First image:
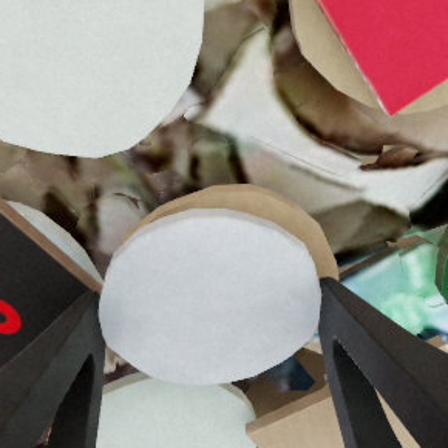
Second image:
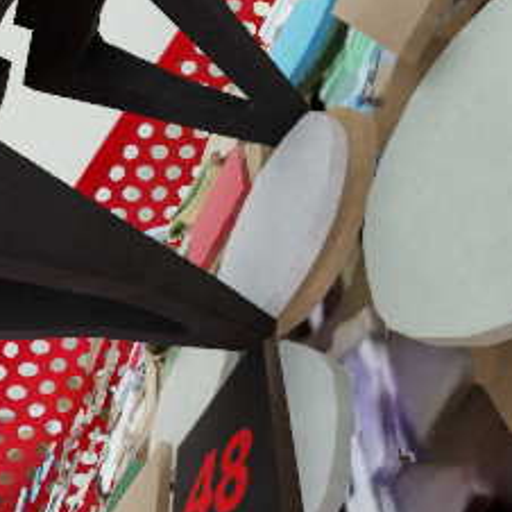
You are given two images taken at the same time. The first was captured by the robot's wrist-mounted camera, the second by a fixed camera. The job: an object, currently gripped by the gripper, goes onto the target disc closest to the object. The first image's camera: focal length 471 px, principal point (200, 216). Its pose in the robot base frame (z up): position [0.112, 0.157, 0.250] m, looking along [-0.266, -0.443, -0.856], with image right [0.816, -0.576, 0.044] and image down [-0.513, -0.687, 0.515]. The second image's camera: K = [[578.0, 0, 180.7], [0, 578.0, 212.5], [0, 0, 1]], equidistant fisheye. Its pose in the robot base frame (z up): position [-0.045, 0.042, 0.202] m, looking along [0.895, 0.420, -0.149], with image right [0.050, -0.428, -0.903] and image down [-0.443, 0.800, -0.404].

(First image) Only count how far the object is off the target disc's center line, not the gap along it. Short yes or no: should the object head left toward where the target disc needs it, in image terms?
No

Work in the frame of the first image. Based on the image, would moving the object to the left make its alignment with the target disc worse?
Yes
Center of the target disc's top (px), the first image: (222, 294)
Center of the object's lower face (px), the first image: (210, 303)
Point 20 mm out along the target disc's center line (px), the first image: (230, 355)
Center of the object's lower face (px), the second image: (283, 223)
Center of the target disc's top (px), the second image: (292, 216)
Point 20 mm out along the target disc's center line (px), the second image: (215, 180)
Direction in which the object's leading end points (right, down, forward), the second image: [0.90, 0.41, 0.15]
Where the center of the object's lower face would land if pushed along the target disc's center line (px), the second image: (291, 226)
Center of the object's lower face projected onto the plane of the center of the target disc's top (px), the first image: (209, 297)

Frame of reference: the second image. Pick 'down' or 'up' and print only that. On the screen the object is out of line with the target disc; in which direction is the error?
down
